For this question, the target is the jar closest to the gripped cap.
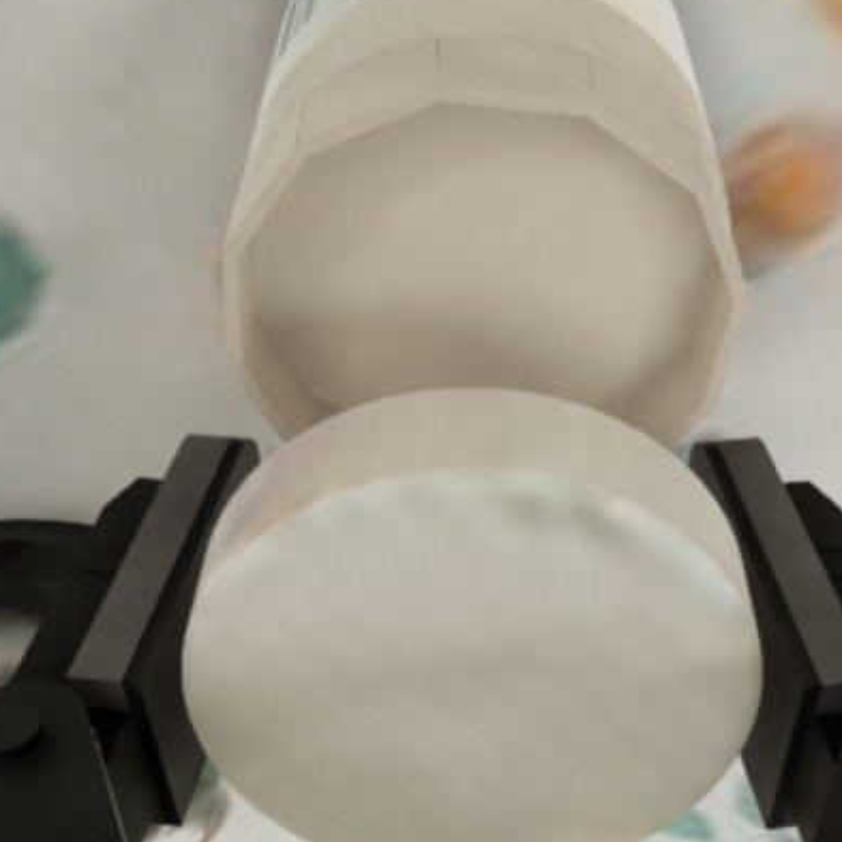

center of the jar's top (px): (483, 334)
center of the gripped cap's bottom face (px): (474, 616)
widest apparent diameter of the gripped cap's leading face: 542 px
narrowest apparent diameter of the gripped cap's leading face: 404 px
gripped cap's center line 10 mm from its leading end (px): (473, 686)
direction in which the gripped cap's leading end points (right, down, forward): [-0.01, -0.61, 0.79]

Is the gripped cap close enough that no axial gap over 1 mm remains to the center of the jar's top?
no
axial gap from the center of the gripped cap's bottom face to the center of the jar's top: 10.8 mm
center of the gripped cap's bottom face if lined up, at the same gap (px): (484, 409)
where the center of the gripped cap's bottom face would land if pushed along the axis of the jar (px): (474, 540)

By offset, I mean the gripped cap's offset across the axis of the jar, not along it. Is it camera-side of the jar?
No.

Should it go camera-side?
Yes.

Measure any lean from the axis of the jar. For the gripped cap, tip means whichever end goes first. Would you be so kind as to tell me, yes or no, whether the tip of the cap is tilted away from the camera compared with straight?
Yes
